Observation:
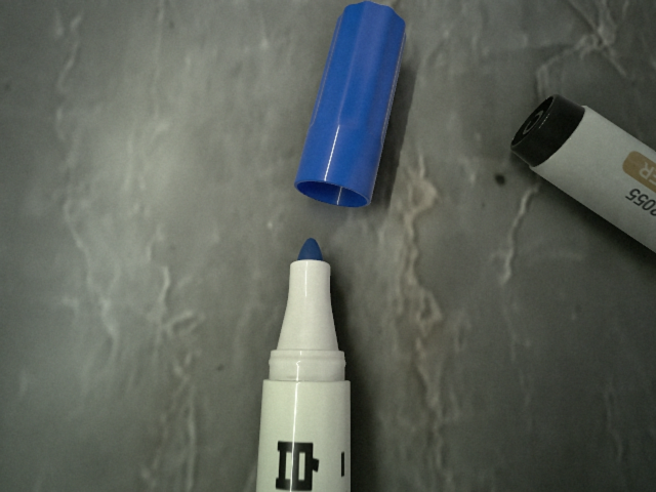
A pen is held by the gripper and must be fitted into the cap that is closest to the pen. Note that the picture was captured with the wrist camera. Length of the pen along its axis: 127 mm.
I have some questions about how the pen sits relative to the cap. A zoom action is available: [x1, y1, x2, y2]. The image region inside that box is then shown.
[160, 150, 460, 450]
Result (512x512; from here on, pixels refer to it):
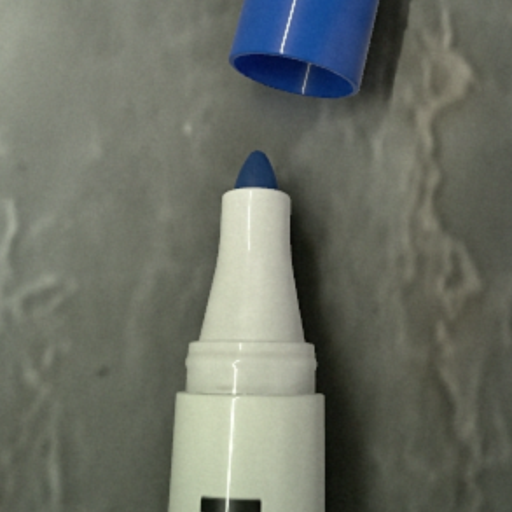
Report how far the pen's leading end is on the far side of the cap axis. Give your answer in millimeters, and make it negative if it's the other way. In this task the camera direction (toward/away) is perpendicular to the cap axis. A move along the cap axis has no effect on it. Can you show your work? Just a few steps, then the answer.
Leading end at [257, 150], cap at [293, 77]
Gap along the axis ≈ 8.5 mm
Pushed straight in, it lands at [276, 73]
Its miss has a component of 0.4 px away from the camera
Scale that way ≈ 2.53 px/mm
Offset = 0.4 / 2.53 = 0.2 mm
So: 0.2
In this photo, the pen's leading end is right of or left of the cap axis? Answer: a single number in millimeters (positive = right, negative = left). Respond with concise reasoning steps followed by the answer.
Leading end at [257, 150], cap at [293, 77]
Gap along the axis ≈ 8.5 mm
Pushed straight in, it lands at [276, 73]
Its miss has a component of 16.9 px left
Scale that way ≈ 9.52 px/mm
Offset = 16.9 / 9.52 = 1.8 mm
So: -1.8
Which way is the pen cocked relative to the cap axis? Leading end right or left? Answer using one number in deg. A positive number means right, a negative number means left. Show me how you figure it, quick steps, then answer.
Leading end at [257, 150]
30 mm back along its center line: [248, 466]
If it were straight, that would be at [185, 447]
The difference has a component of 64.1 px right
At about 10.67 px/mm, that's 64.1 / 10.67 = 6.0 mm
Its back end leans asin(6.0 / 30) = 12° that way, so its leading end points left
So: -12
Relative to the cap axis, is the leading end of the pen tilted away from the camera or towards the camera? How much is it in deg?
away, 10 deg
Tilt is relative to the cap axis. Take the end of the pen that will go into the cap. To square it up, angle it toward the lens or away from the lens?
Toward the lens
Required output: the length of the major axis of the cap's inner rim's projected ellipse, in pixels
116 px
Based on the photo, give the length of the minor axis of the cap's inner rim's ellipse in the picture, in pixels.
31 px
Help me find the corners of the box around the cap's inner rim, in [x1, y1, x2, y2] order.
[237, 55, 350, 96]
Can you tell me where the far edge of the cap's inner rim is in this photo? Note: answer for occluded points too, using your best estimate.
[289, 91]
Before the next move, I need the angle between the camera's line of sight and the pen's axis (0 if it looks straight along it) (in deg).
71 deg
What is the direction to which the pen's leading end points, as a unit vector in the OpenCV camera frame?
[0.02, -0.95, 0.30]
